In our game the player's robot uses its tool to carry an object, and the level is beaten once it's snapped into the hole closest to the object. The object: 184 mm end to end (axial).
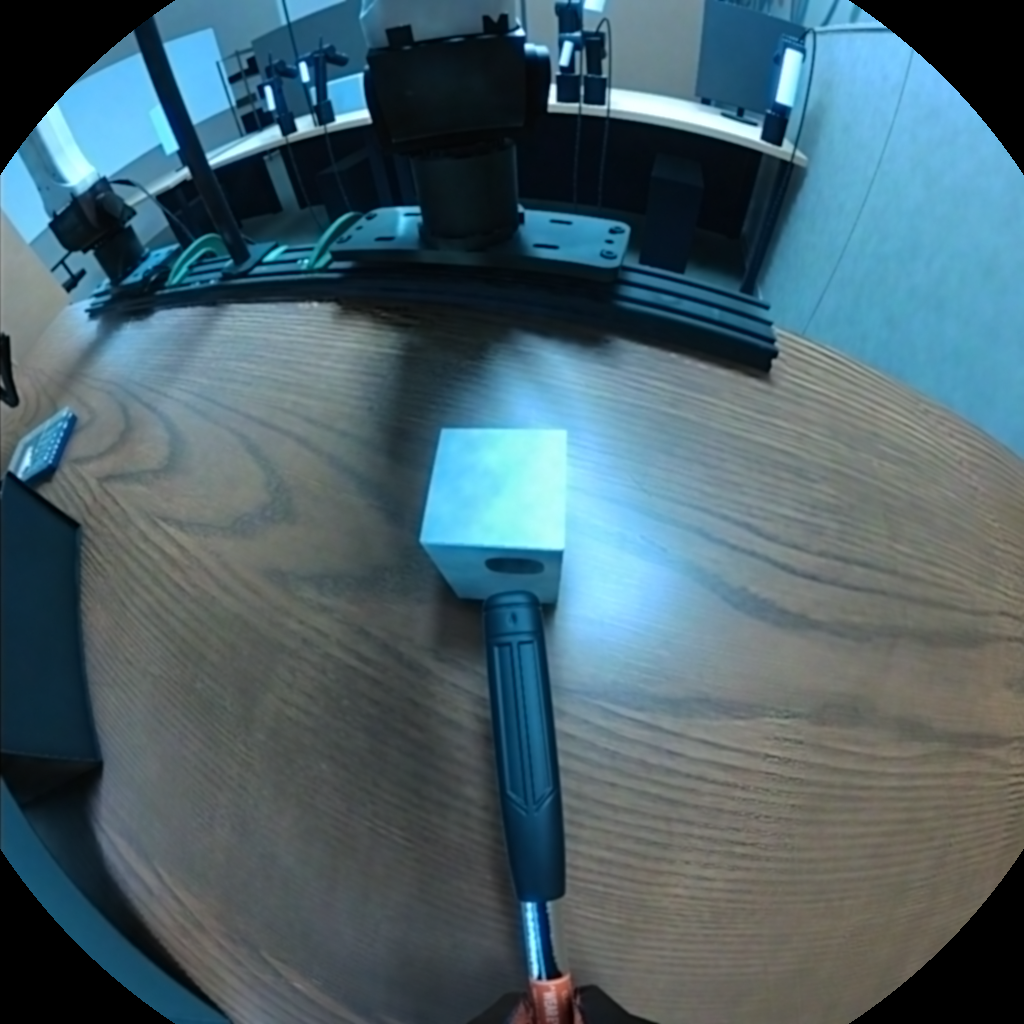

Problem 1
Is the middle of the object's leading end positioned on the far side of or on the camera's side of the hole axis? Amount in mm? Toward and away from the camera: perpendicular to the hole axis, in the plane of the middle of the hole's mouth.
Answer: camera's side, 11.3 mm
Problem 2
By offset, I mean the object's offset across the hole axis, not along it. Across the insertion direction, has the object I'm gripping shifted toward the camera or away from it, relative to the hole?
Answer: It has shifted toward the camera.
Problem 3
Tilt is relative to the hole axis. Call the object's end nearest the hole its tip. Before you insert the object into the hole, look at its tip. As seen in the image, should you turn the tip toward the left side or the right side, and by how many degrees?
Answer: The right side, 9 degrees
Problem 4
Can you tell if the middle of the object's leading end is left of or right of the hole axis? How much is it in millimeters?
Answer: left, 0.5 mm
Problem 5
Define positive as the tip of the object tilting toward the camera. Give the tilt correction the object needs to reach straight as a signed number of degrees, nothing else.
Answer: 7
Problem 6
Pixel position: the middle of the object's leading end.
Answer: (510, 594)
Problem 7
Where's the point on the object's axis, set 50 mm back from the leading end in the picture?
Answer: (529, 779)
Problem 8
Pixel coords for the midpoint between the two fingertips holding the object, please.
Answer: (552, 998)
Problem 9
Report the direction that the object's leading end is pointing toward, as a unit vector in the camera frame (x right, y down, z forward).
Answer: [-0.09, -0.83, 0.55]
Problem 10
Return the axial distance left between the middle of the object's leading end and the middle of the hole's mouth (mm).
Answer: 12.2 mm
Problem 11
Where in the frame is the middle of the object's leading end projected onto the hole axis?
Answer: (511, 604)
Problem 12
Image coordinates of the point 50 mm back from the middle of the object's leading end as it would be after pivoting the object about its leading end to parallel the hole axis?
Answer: (495, 777)
